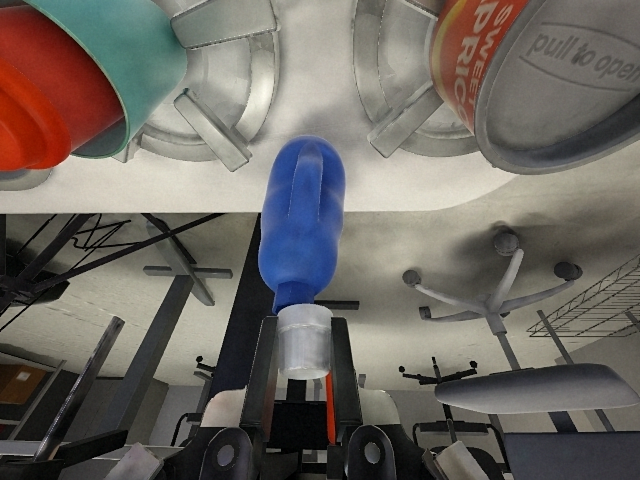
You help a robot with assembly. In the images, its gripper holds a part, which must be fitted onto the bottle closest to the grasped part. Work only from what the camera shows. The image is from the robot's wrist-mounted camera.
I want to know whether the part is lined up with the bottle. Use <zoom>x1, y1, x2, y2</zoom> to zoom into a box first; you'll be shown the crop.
<zoom>240, 280, 360, 400</zoom>
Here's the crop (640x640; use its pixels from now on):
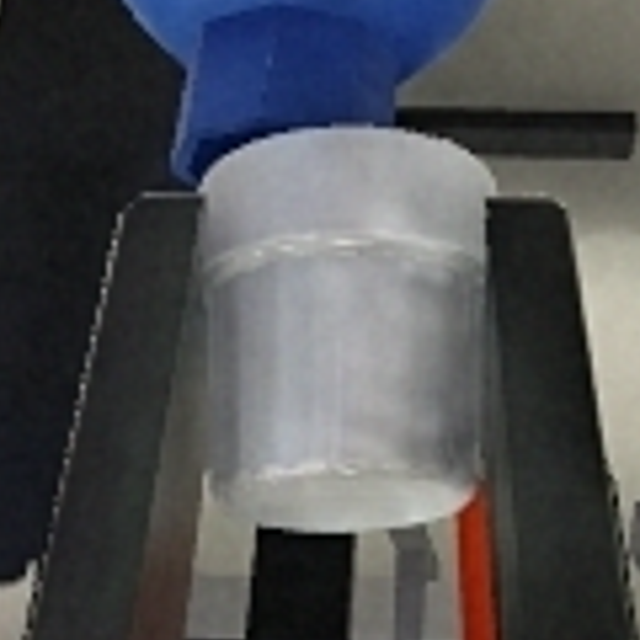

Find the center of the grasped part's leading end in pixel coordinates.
(348, 189)

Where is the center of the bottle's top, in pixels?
(281, 171)

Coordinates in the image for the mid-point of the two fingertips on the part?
(349, 266)

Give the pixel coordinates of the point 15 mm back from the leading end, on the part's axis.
(345, 379)

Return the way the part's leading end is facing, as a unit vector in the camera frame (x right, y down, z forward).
[-0.02, -0.75, 0.66]

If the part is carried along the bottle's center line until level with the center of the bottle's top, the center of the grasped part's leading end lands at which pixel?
(351, 152)

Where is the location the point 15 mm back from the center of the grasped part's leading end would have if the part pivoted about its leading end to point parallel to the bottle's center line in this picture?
(335, 379)

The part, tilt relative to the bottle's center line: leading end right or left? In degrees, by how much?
3 degrees left

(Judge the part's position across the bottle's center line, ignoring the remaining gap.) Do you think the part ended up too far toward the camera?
Yes

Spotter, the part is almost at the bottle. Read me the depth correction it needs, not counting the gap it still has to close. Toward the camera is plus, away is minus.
-4.9 mm
